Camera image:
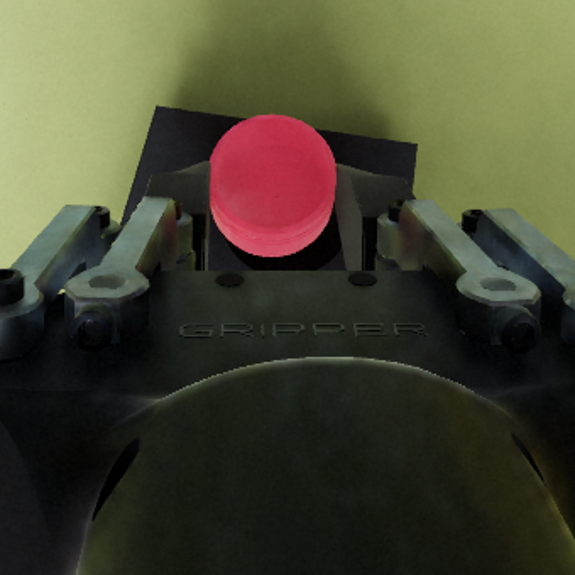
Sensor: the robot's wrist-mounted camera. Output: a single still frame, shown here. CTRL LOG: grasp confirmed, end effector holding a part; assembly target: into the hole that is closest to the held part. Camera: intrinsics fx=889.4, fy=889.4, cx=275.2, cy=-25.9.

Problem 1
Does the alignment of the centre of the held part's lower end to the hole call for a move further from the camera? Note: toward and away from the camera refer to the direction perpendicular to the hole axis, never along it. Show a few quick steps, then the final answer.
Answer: Lower end at (271, 200), hole at (286, 211)
Gap along the axis ≈ 6.6 mm
Pushed straight in, it lands at (272, 210)
Its miss has a component of 3.2 px further from the camera
Scale that way ≈ 3.55 px/mm
Offset = 3.2 / 3.55 = 0.9 mm
So: No

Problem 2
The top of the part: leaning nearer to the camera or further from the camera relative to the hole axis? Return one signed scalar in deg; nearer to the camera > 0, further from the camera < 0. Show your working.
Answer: Lower end at (271, 200)
10 mm back along its center line: (271, 184)
If it were straight, that would be at (269, 184)
The difference has a component of 0.8 px nearer to the camera
At about 3.68 px/mm, that's 0.8 / 3.68 = 0.2 mm
Its top leans asin(0.2 / 10) = 1° that way, so its lower end points further from the camera
So: +1

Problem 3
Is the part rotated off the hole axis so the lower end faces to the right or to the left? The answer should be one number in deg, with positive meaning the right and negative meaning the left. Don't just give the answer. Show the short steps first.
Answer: Lower end at (271, 200)
10 mm back along its center line: (271, 184)
If it were straight, that would be at (269, 184)
The difference has a component of 2.6 px to the right
At about 3.94 px/mm, that's 2.6 / 3.94 = 0.7 mm
Its top leans asin(0.7 / 10) = 4° that way, so its lower end points to the left
So: -4

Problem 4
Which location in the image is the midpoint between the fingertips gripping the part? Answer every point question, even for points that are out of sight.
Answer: (271, 171)

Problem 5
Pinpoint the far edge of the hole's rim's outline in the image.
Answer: (279, 152)

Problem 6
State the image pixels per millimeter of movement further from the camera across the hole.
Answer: 3.6

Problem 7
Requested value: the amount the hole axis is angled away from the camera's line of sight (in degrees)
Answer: 23°

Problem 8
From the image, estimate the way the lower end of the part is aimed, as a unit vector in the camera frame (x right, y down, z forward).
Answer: [-0.02, 0.60, 0.80]
